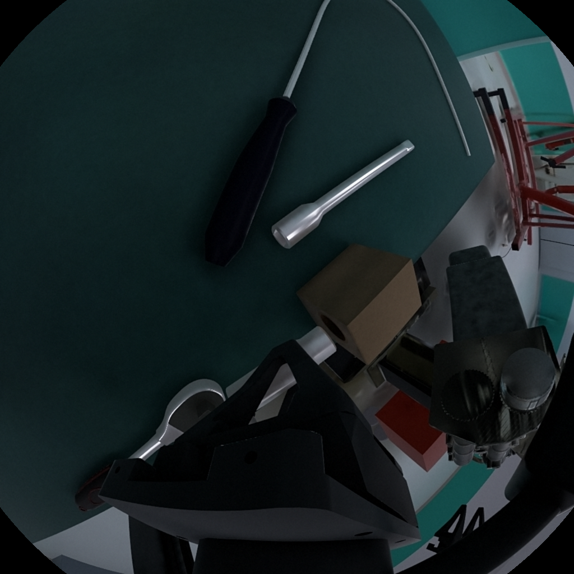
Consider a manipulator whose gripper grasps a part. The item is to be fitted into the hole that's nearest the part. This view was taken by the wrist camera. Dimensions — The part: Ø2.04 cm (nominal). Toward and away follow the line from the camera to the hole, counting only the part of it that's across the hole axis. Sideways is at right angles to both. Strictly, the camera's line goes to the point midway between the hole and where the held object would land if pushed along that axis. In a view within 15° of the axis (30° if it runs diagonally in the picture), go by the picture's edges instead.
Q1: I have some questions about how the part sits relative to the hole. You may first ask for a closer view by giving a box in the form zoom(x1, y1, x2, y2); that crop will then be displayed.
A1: zoom(250, 290, 370, 410)
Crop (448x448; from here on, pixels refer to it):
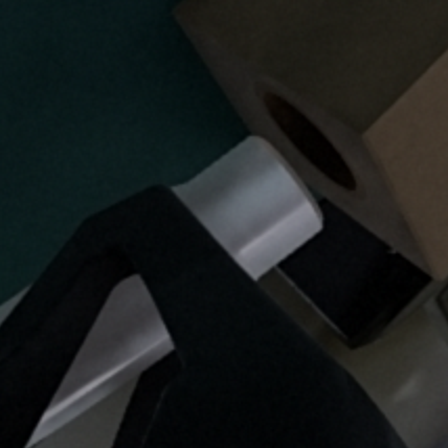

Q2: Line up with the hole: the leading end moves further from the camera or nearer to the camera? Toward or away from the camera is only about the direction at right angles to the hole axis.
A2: Further

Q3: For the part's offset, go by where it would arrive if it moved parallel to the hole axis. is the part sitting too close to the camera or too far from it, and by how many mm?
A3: too close to the camera, 6.7 mm

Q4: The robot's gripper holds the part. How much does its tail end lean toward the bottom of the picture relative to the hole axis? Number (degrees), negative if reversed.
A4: -6

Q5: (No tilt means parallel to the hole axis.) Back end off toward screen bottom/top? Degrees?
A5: Toward screen top, 6°
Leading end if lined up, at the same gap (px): [275, 173]
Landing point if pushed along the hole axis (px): [325, 145]
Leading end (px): [290, 179]
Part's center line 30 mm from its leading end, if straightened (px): [143, 312]
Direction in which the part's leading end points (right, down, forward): [0.81, -0.57, 0.13]

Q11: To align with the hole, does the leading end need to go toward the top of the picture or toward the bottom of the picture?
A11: Up

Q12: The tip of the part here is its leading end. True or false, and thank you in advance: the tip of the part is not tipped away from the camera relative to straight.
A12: True

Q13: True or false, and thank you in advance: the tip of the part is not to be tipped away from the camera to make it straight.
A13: False

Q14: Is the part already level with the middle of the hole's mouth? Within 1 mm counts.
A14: No
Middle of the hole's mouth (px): [309, 141]
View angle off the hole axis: 78°
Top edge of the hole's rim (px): [263, 93]
